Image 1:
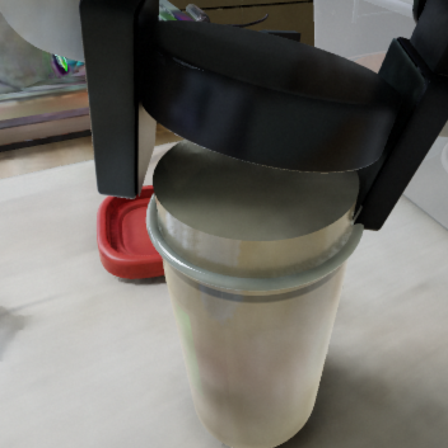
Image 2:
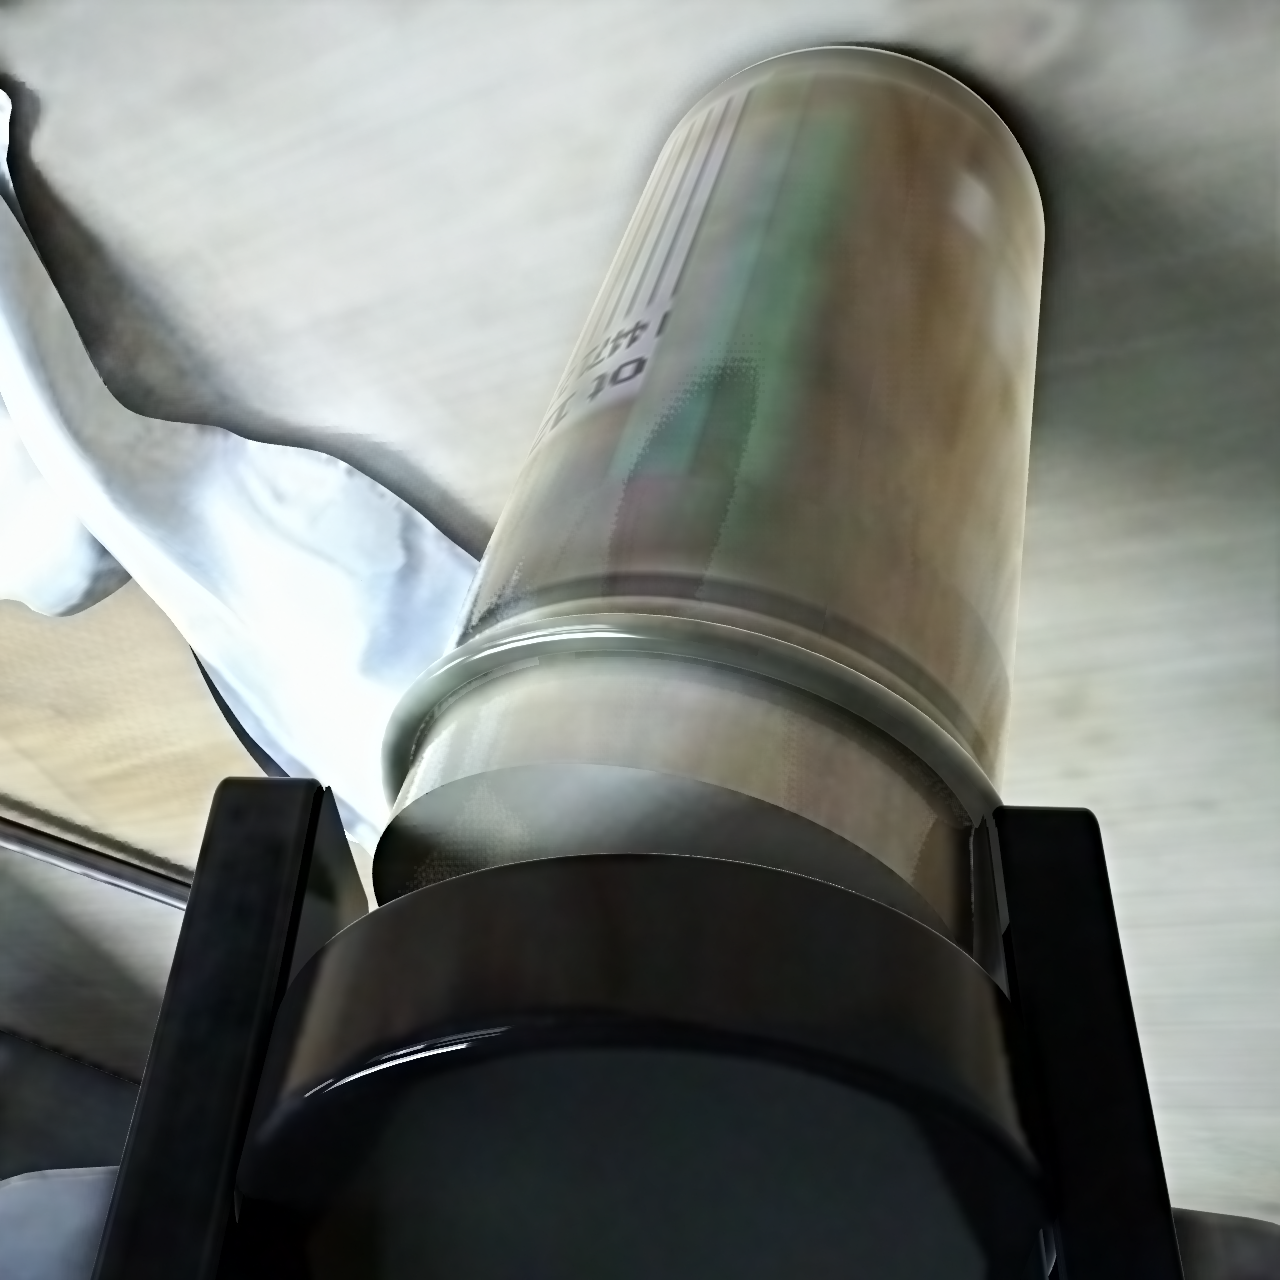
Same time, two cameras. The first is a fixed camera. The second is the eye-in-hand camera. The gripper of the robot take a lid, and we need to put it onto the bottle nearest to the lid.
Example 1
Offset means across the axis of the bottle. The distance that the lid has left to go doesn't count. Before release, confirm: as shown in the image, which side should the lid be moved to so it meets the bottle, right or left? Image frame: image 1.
Left
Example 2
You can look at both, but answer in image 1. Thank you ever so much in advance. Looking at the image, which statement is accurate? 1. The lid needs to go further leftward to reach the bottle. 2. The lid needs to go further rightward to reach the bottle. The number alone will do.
1
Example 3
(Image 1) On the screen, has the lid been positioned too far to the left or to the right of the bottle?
It has been positioned too far to the right.
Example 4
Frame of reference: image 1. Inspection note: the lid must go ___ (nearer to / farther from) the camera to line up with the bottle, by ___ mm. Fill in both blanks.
Nearer to, 3.5 mm
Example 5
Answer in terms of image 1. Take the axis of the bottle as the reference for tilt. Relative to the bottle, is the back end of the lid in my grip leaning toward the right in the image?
Yes
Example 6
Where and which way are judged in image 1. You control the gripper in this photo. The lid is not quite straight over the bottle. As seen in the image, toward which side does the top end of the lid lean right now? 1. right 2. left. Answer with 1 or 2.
1
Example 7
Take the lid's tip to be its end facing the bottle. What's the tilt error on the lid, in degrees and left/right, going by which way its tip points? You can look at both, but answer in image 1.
10° left
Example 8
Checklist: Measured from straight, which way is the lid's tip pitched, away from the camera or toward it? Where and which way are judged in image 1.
The tip is pitched 7° toward the camera.
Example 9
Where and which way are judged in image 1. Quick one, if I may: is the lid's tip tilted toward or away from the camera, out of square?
Toward
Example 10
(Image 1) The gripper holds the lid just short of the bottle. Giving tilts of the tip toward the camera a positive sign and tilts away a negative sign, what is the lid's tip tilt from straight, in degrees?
+7°
